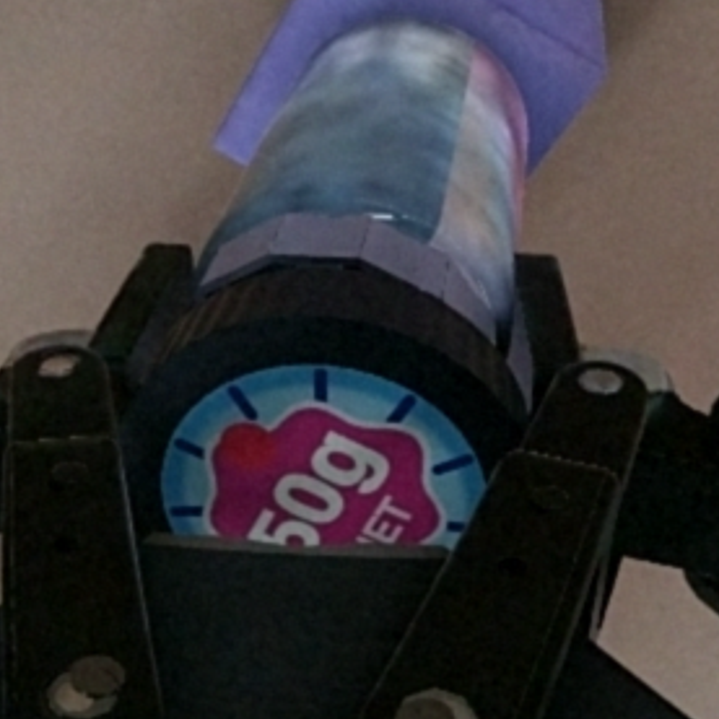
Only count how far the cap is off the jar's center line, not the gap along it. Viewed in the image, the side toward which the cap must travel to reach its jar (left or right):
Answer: Left
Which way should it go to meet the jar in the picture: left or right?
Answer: Left
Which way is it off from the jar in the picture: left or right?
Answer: Right
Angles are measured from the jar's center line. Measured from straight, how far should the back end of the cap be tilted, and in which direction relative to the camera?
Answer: 14°, away from the camera
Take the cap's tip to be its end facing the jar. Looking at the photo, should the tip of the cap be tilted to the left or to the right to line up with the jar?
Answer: To the right.
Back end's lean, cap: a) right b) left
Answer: a
